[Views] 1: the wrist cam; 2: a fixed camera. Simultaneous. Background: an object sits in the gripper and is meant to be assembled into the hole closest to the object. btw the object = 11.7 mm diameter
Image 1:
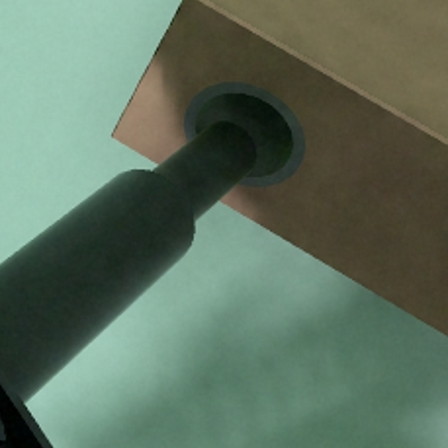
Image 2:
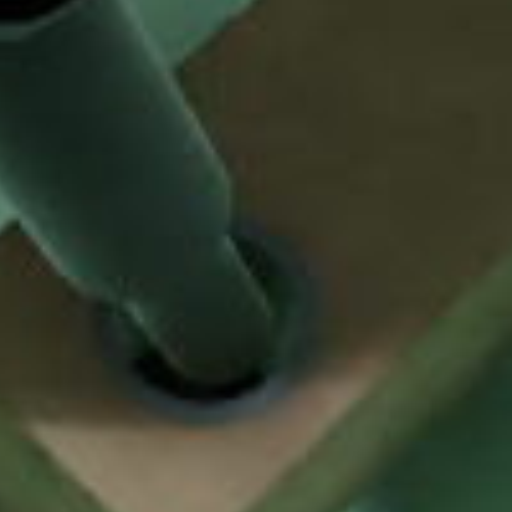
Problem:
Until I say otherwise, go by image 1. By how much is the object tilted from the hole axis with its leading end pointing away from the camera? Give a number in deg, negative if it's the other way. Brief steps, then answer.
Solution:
Leading end at (229, 148)
30 mm back along its center line: (119, 241)
If it were straight, that would be at (139, 302)
The difference has a component of 35.9 px closer to the camera
At about 6.31 px/mm, that's 35.9 / 6.31 = 5.7 mm
Its rear end leans asin(5.7 / 30) = 11° that way, so its leading end points farther from the camera
Answer: 11
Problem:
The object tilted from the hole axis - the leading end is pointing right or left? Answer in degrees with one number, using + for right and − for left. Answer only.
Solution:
10
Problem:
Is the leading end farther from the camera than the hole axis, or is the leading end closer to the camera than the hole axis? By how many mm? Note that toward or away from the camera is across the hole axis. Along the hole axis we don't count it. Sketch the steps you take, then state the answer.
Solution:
Image 1: leading end at (229, 148), hole at (243, 135)
Image 2: leading end at (219, 333), hole at (205, 314)
Let g be the gap along the axis, d the offset away from image 1's camera, and s the offset to the right in image 1
s ≈ -0.7 mm
In image 1 it looks 2.2 mm out along the axis: 0.64 g + 0.77 d = 2.2
In image 2 it looks -1.1 mm out along the axis: 0.33 g - 0.56 d + 0.76 s = -1.1
Solving: g = 1.3 mm, d = 1.8 mm
Answer: 1.8 mm farther
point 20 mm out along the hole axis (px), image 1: (186, 233)
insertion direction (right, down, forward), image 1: [0.43, -0.60, 0.67]
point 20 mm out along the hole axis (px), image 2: (217, 208)
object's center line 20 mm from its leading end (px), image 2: (149, 230)
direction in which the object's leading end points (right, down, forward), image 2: [0.22, 0.25, 0.94]
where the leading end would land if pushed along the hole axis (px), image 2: (218, 339)
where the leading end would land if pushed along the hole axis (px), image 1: (233, 143)
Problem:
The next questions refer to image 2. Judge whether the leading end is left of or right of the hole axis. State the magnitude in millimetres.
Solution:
1.1 mm right
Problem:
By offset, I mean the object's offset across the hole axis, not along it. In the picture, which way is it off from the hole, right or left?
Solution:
right
